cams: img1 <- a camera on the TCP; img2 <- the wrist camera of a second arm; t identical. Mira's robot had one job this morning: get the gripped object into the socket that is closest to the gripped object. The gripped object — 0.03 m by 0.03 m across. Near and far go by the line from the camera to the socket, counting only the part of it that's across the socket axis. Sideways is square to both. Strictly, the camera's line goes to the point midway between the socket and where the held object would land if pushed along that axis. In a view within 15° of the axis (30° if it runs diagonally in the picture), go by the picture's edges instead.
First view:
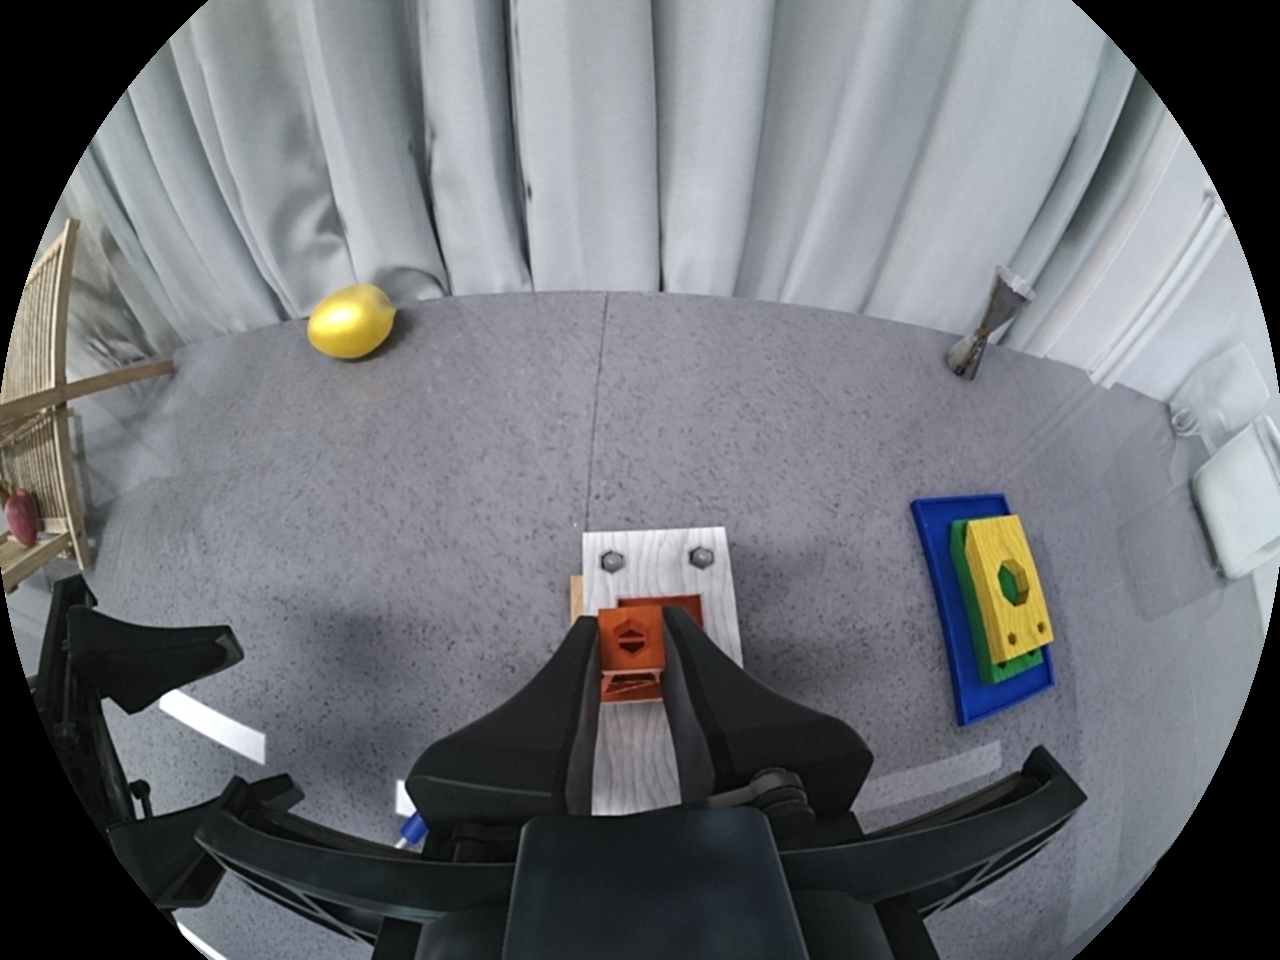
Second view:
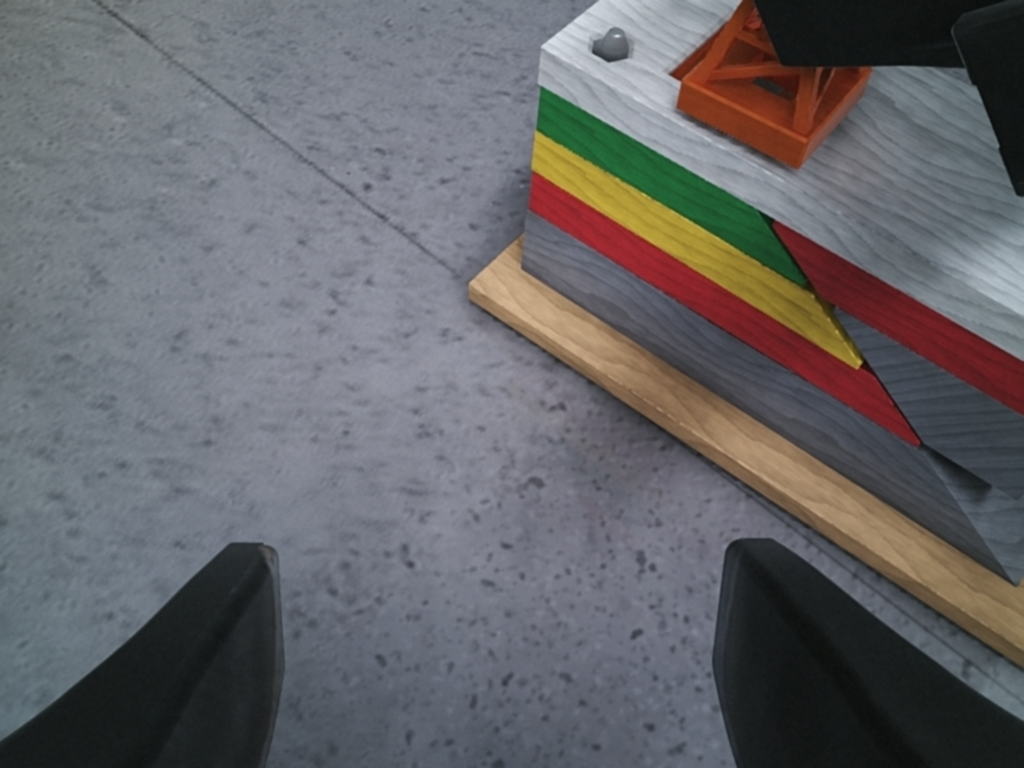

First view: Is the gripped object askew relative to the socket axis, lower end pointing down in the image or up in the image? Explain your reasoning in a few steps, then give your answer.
Lower end at (630,660)
30 mm back along its center line: (631,645)
If it were straight, that would be at (632,648)
The difference has a component of 3.2 px up in the image
At about 3.43 px/mm, that's 3.2 / 3.43 = 0.9 mm
Its upper end leans asin(0.9 / 30) = 2° that way, so its lower end points down in the image
Final answer: Down
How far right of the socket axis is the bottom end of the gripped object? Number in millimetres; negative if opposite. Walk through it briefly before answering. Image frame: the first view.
Lower end at (630,660), socket at (662,636)
Gap along the axis ≈ 2.0 mm
Pushed straight in, it lands at (630,660)
Its miss has a component of 31.9 px left
Scale that way ≈ 2.83 px/mm
Offset = 31.9 / 2.83 = 11.3 mm
Final answer: -11.3
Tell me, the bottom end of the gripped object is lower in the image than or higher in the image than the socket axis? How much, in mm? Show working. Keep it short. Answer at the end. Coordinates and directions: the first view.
Lower end at (630,660), socket at (662,636)
Gap along the axis ≈ 2.0 mm
Pushed straight in, it lands at (630,660)
Its miss has a component of 23.9 px down in the image
Scale that way ≈ 2.74 px/mm
Offset = 23.9 / 2.74 = 8.7 mm
Final answer: Lower, 8.7 mm
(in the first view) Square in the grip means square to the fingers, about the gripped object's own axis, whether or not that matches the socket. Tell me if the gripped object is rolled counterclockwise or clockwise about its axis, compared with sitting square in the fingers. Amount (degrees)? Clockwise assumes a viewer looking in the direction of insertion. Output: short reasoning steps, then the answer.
Across its lower end, its midline runs from (587,662) to (674,657)
Square in the fingers, that would run from (587,661) to (674,658)
So it's rolled about 1° counterclockwise
Final answer: Counterclockwise, 1°
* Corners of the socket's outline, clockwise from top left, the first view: (616,596), (702,591), (710,676), (619,683)
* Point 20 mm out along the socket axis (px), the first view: (667,626)
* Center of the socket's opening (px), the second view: (761,68)
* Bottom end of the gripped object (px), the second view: (769,104)
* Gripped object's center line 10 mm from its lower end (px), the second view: (780,66)
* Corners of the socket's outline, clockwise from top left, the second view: (664,71), (737,6), (856,65), (788,138)
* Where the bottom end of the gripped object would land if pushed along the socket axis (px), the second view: (766,111)
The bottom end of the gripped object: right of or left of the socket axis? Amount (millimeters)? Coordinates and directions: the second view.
Right, 4.0 mm
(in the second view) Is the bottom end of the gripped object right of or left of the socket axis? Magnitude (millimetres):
Right, 4.0 mm
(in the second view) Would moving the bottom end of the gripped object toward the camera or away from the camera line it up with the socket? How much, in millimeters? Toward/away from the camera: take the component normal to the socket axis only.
Away, 13.7 mm
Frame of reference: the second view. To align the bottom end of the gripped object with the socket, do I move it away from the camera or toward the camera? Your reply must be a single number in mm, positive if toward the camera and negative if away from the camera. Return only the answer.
-13.7
